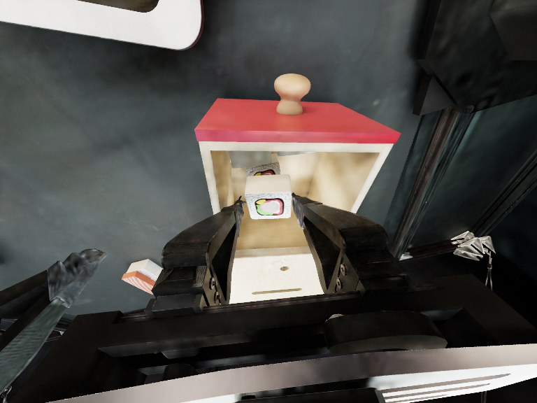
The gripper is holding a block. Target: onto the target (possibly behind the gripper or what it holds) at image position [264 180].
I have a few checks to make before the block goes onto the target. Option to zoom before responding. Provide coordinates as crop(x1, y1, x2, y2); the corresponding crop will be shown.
crop(220, 120, 320, 220)
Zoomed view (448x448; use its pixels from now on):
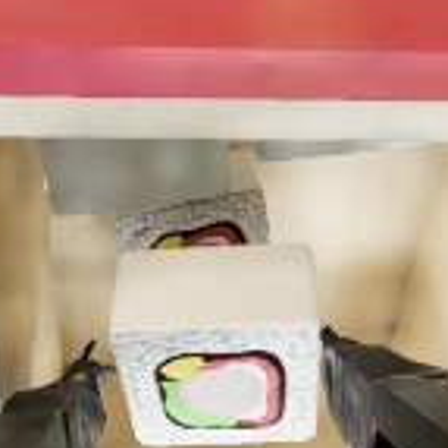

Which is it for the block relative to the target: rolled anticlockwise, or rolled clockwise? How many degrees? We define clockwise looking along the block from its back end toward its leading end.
clockwise, 6 deg

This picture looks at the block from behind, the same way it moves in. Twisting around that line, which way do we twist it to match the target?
Counterclockwise.

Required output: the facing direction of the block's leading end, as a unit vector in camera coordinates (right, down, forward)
[0.00, -0.81, 0.59]

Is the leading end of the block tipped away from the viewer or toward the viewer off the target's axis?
toward

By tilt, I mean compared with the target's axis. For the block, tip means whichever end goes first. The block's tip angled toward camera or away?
toward

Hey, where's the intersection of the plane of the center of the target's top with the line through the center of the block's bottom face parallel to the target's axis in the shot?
[208, 238]

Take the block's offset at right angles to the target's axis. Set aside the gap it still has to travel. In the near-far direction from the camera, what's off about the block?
It's too near the camera.

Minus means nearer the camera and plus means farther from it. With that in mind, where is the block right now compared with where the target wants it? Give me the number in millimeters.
-9.2 mm

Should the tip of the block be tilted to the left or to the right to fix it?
The tip should be tilted to the left.

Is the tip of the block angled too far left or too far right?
Too far right

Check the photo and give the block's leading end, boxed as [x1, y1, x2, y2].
[115, 236, 314, 364]

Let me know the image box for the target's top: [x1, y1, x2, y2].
[105, 189, 284, 345]

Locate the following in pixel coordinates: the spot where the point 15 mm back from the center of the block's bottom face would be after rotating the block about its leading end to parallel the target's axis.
[228, 352]

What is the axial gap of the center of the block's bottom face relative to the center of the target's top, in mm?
27.3 mm

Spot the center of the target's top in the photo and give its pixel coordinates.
[200, 272]

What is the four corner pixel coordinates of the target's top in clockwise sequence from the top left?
[105, 225], [262, 189], [284, 315], [146, 345]

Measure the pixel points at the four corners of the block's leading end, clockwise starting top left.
[115, 246], [314, 236], [308, 357], [144, 364]

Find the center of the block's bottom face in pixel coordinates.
[220, 306]

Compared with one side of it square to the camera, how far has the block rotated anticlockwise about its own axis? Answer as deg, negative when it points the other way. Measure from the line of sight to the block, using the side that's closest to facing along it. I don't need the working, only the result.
4

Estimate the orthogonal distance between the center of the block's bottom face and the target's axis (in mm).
9.8 mm
